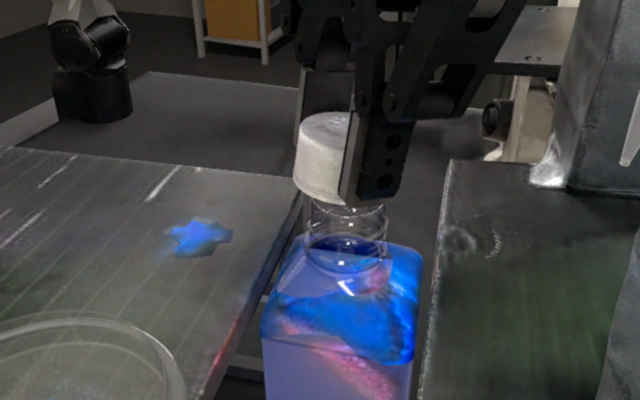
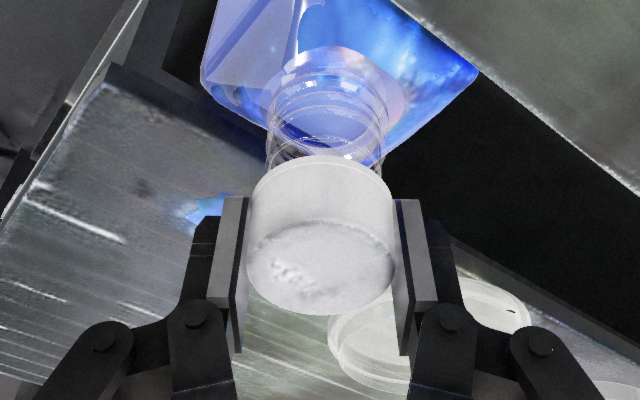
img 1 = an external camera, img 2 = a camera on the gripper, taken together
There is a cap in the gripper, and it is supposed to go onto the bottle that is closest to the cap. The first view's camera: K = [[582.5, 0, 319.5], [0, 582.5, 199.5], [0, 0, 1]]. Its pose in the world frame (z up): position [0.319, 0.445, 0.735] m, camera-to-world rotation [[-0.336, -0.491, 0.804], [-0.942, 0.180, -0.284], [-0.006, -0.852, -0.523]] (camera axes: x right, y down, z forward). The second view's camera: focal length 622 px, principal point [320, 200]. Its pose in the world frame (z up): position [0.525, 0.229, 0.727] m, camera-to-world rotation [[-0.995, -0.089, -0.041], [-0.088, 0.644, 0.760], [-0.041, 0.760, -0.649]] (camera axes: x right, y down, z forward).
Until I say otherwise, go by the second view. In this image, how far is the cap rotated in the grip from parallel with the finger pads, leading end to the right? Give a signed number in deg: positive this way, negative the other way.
1
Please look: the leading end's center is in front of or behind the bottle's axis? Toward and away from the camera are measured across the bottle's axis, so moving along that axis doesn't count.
behind
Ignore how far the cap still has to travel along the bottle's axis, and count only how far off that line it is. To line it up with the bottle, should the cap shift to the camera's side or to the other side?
the camera's side
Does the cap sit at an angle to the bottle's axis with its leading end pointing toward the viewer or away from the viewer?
away
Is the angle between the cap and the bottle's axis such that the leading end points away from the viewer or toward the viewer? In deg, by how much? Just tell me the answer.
away, 6°
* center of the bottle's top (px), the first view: [348, 196]
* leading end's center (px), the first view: [341, 180]
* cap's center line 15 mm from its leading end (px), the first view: [345, 148]
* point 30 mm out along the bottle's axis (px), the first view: [350, 133]
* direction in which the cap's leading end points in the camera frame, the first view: [-0.10, 0.86, 0.50]
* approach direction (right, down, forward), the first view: [0.01, 0.85, 0.52]
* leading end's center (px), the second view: [321, 209]
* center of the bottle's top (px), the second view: [322, 177]
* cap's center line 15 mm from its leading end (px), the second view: [320, 248]
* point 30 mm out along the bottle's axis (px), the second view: [318, 262]
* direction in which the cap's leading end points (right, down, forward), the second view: [0.02, -0.69, 0.72]
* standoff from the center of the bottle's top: 0.88 cm
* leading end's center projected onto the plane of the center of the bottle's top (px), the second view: [322, 186]
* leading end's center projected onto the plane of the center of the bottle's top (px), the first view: [340, 198]
